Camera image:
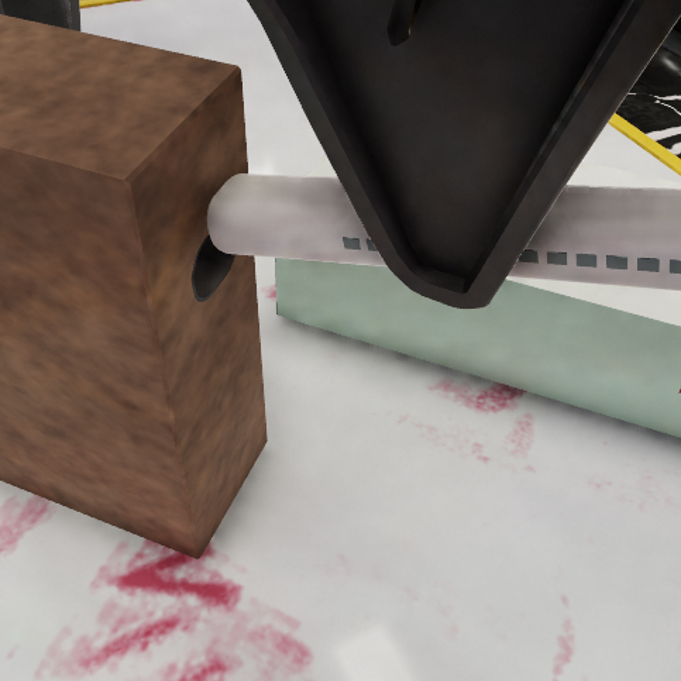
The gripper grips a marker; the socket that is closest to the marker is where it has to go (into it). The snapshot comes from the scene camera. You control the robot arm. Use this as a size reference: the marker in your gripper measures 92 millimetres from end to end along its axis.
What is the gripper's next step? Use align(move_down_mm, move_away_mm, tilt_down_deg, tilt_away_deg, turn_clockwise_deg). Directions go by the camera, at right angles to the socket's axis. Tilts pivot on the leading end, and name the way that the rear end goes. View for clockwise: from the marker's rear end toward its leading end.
align(7.3, 6.2, 10, 10, 0)

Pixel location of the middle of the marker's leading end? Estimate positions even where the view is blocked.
(226, 212)

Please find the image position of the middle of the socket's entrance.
(216, 257)

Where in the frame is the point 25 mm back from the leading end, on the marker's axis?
(376, 221)

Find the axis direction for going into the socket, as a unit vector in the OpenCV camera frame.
[-0.92, -0.26, 0.28]

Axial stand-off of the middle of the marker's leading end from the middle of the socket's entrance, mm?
2 mm

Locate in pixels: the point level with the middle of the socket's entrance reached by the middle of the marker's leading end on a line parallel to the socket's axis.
(212, 209)
